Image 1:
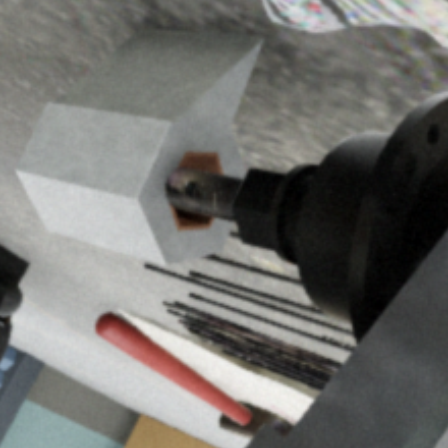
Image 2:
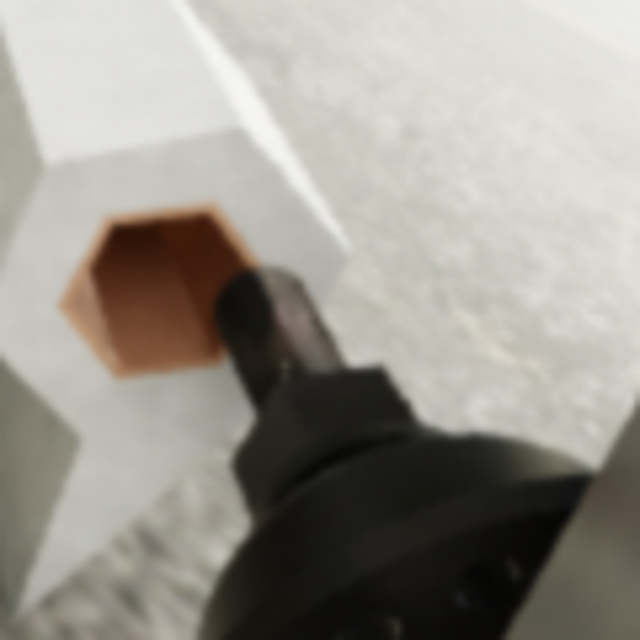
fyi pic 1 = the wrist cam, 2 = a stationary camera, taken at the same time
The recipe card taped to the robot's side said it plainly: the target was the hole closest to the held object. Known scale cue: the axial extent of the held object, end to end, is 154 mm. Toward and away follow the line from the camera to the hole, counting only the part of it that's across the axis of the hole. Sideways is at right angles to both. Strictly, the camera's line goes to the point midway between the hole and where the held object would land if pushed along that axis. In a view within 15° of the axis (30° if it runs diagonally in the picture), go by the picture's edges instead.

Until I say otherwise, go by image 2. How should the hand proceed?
Shift the held object 0.6 cm left and 0.3 cm to the near side. Then guide it straight in.
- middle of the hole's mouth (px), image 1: [198, 191]
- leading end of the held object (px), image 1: [177, 187]
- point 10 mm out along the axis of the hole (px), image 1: [237, 199]
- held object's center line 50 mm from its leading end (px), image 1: [417, 238]
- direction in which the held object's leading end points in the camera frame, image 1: [-0.77, -0.18, 0.61]
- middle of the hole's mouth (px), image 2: [164, 292]
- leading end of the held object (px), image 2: [257, 301]
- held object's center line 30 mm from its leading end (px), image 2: [378, 540]
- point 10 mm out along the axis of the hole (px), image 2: [191, 360]
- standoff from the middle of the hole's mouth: 0.1 cm
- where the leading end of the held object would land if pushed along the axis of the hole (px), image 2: [253, 292]
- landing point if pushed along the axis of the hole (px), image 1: [171, 186]
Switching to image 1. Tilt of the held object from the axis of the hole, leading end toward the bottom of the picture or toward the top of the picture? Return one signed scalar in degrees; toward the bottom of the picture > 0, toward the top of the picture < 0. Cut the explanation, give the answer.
0
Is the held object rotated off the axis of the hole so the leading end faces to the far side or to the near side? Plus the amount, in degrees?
far side, 1°
